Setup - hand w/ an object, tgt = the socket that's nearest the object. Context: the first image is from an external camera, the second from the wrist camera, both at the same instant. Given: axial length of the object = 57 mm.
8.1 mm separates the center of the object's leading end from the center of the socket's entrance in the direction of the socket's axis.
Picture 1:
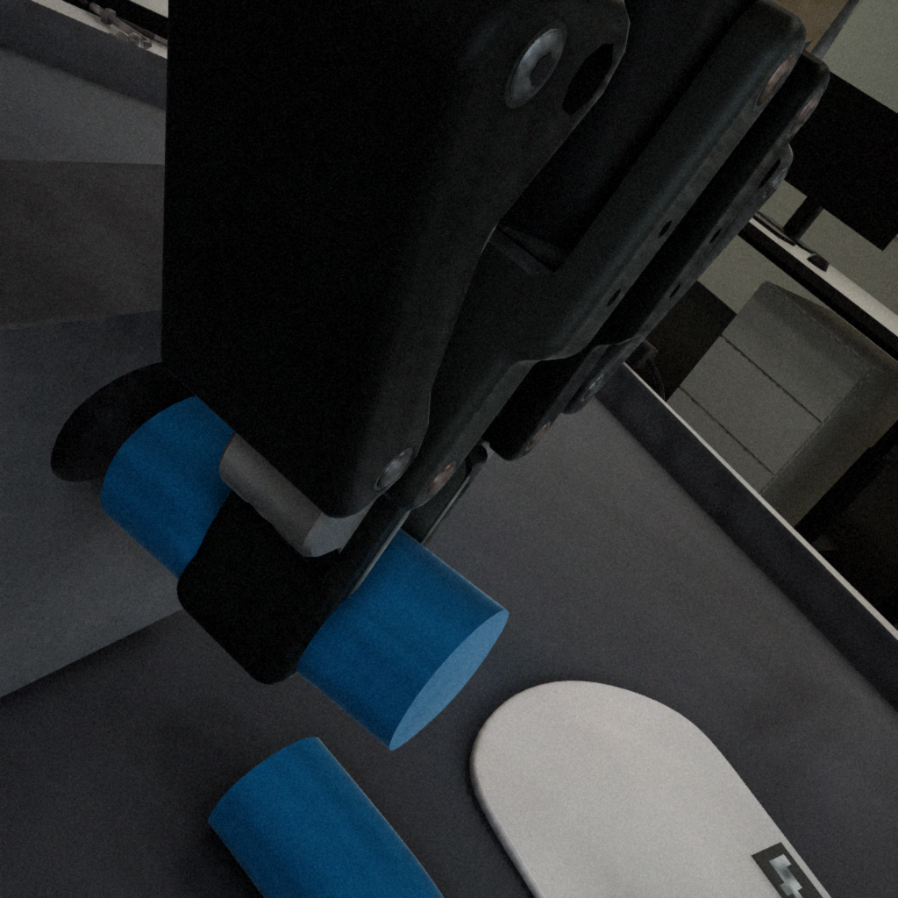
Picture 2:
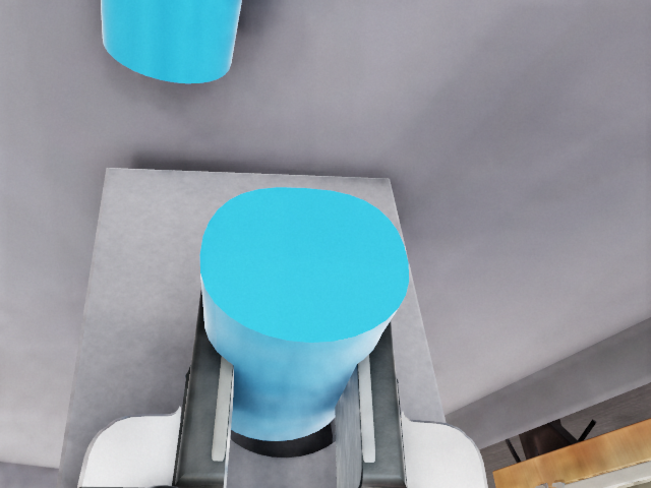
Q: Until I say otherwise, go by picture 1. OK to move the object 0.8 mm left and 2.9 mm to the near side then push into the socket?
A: Not yet. Swing the object's tail end 5 deg left and 3 deg to the far side, pivoting on its leading end. Then make that move, and slide it straight in.
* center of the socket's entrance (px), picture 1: [136, 420]
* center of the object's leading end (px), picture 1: [178, 455]
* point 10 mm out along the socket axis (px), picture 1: [176, 461]
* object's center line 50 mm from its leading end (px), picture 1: [411, 648]
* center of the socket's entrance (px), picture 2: [285, 402]
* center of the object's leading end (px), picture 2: [276, 384]
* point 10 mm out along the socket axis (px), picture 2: [290, 385]
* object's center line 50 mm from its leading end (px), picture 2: [310, 284]
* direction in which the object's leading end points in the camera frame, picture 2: [-0.17, 0.50, 0.85]
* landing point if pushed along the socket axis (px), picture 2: [273, 397]
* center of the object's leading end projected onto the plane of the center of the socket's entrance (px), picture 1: [146, 423]
